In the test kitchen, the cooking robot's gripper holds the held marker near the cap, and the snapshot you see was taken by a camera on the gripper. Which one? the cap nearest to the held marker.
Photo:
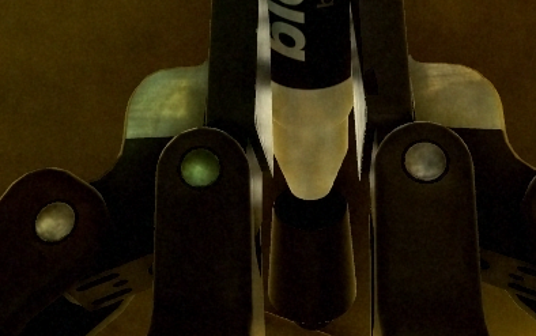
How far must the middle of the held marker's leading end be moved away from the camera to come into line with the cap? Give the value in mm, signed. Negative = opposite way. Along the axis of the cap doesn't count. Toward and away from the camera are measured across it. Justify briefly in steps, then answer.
Leading end at [310, 186], cap at [310, 206]
Gap along the axis ≈ 7.1 mm
Pushed straight in, it lands at [311, 214]
Its miss has a component of 7.7 px closer to the camera
Scale that way ≈ 3.23 px/mm
Offset = 7.7 / 3.23 = 2.4 mm
Answer: 2.4
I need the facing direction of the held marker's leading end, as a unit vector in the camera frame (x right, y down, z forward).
[0.02, 0.86, 0.52]
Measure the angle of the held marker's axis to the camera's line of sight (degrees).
50 degrees
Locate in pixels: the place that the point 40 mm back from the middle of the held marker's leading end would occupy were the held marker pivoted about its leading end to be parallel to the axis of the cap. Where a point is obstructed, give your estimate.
[306, 4]
